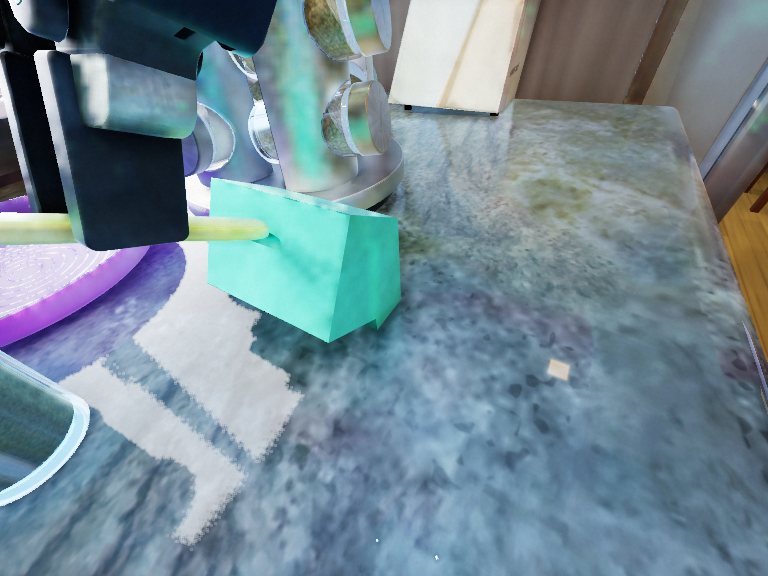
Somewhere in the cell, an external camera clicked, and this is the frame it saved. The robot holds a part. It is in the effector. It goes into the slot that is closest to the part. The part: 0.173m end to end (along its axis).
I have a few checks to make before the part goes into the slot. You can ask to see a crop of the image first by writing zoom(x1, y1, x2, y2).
zoom(0, 50, 420, 470)
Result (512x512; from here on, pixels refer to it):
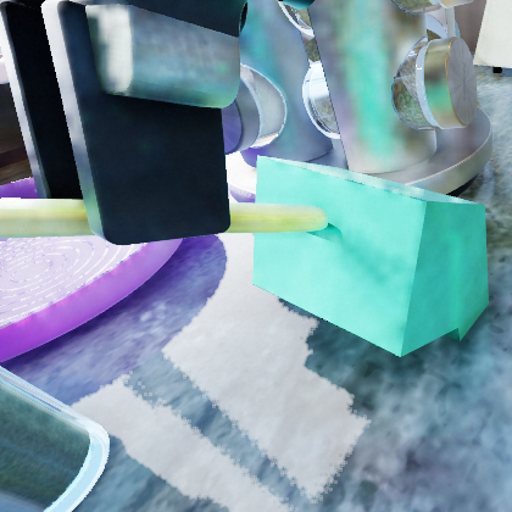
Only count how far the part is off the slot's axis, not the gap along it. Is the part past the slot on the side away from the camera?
No
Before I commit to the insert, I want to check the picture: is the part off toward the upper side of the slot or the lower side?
It's off toward the upper side in the picture.
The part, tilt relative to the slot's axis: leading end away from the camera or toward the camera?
away
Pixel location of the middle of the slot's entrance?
(318,227)
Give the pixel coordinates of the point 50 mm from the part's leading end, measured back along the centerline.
(136,217)
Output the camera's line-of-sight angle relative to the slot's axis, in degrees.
50°
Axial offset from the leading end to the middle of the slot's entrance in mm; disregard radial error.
2.9 mm
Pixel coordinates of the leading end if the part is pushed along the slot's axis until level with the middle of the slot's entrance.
(325,214)
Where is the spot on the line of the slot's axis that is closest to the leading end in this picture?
(311,227)
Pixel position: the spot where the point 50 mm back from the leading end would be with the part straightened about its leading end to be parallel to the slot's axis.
(128,212)
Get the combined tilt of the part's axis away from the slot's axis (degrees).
4°
